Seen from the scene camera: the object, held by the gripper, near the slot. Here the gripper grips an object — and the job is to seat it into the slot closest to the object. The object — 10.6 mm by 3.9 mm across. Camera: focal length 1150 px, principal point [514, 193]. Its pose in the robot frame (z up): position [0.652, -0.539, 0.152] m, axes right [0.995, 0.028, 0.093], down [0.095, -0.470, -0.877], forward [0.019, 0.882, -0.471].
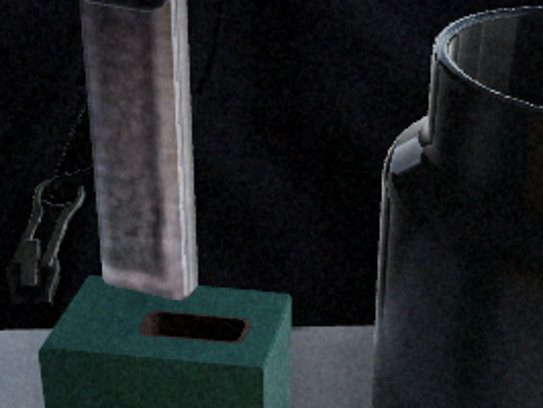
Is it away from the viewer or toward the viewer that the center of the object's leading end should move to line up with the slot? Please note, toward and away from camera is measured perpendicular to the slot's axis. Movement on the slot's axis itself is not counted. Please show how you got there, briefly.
Leading end at [151, 287], slot at [195, 326]
Gap along the axis ≈ 8.1 mm
Pushed straight in, it lands at [154, 344]
Its miss has a component of 14.1 px toward the viewer
Scale that way ≈ 4.81 px/mm
Offset = 14.1 / 4.81 = 2.9 mm
Answer: away
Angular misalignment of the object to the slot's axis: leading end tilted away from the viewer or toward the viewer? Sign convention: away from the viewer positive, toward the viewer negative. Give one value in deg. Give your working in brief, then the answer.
If it were straight, the object would be seen about 57° from end-on
It's seen about 58° from end-on
Its back end leans 58 - 57 = 1° away from the viewer, so its leading end points toward the viewer
Answer: -1
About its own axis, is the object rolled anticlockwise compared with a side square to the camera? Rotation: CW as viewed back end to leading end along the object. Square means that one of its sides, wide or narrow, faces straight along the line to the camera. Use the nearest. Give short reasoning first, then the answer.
Across its leading end, its midline runs from [109, 278] to [193, 296]
Square to the camera, that would run from [102, 291] to [198, 283]
So it's rolled about 30° clockwise
Answer: no
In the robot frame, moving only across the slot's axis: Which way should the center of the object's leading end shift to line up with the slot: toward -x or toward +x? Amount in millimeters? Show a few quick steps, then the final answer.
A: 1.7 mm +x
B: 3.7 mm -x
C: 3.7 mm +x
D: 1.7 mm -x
Move to the right ≈ 4.8 mm, along [0.95, 0.31, 0.00]
Move away from the viewer ≈ 2.9 mm, along [-0.31, 0.95, 0.00]
x: 4.8 × 0.95 + 2.9 × -0.31 = 3.7 mm
Answer: C
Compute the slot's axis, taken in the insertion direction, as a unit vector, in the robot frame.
[0.00, 0.00, -1.00]
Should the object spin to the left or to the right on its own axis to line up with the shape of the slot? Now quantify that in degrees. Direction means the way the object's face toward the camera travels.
right, 11°
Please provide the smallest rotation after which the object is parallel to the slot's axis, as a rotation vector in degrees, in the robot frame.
[1, 0, 0]
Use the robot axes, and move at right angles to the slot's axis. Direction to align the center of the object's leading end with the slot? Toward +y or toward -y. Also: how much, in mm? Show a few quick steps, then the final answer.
Move to the right ≈ 4.8 mm, along [0.95, 0.31, 0.00]
Move away from the viewer ≈ 2.9 mm, along [-0.31, 0.95, 0.00]
y: 4.8 × 0.31 + 2.9 × 0.95 = 4.2 mm
Answer: +y, 4.2 mm
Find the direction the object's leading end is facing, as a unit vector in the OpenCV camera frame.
[-0.09, 0.88, 0.46]
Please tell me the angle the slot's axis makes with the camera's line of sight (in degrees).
55°
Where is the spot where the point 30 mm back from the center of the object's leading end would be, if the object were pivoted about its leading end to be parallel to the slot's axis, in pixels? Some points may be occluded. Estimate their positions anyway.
[135, 43]
